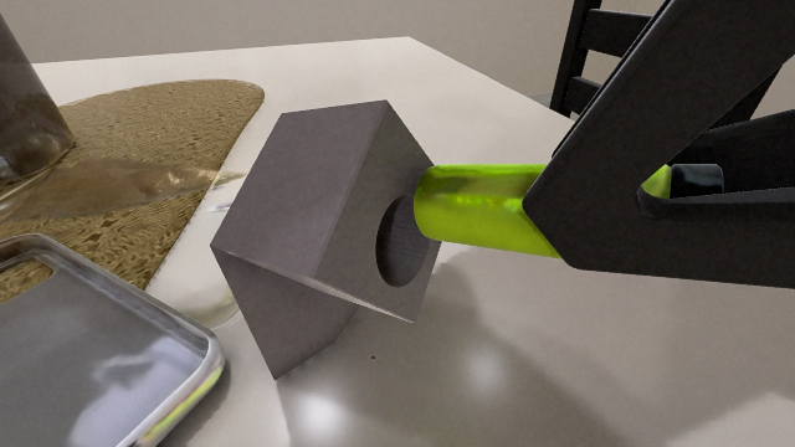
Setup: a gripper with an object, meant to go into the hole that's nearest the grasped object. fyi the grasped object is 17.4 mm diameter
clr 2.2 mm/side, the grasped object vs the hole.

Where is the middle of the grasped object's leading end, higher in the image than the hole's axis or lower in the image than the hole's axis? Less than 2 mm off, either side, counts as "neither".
Higher
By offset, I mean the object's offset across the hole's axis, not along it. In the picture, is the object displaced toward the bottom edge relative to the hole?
No
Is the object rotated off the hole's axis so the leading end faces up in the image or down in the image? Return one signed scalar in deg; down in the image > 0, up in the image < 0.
1
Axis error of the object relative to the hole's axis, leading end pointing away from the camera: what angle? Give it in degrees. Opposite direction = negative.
0
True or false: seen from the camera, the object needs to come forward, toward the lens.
True
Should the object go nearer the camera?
Yes
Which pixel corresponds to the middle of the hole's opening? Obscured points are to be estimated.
(405, 240)
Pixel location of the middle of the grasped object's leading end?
(431, 202)
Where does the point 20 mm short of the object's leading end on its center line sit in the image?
(518, 208)
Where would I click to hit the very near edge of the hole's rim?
(376, 239)
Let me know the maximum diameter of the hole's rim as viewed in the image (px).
94 px
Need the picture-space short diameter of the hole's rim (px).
53 px
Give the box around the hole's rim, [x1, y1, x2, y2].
[375, 193, 430, 287]
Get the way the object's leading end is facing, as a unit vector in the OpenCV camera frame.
[-0.80, -0.10, 0.59]
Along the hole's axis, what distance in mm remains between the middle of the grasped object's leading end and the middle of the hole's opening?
3.2 mm
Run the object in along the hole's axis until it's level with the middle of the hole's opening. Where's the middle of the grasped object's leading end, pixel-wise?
(419, 201)
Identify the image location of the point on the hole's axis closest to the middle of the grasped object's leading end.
(417, 242)
